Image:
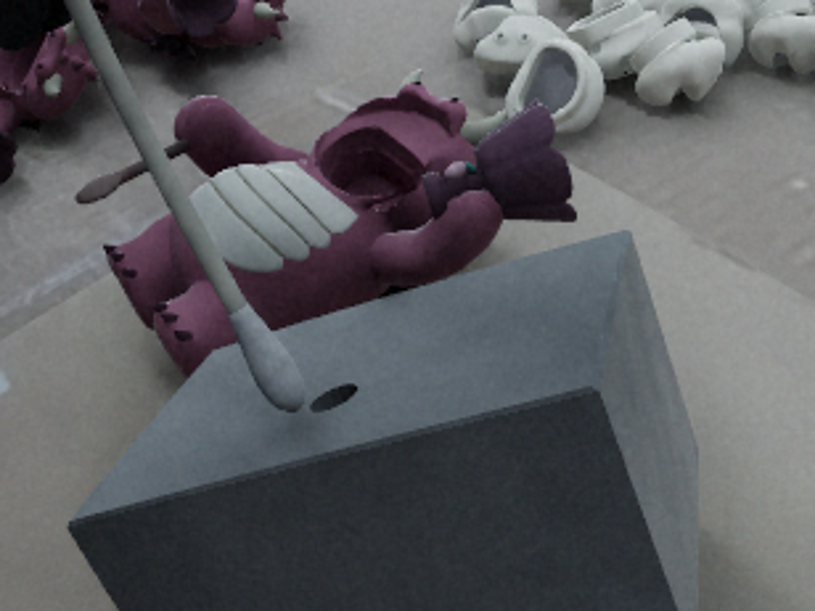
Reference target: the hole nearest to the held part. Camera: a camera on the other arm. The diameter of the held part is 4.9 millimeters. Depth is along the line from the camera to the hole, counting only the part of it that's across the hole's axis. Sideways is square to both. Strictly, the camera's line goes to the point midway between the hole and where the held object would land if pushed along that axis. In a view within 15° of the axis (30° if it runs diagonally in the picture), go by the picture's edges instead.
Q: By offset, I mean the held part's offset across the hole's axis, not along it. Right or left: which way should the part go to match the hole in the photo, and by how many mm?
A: Right, 4.4 mm

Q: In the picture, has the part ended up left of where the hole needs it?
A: Yes

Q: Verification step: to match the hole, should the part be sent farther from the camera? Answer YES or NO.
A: YES

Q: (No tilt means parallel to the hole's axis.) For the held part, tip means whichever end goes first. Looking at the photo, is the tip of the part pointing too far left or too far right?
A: It's pointing too far right.

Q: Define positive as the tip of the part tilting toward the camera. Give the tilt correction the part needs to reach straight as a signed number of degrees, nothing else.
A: 3

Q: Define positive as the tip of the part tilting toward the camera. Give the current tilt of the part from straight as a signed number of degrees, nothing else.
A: -3

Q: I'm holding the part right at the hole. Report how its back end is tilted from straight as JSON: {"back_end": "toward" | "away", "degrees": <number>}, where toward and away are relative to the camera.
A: {"back_end": "toward", "degrees": 3}
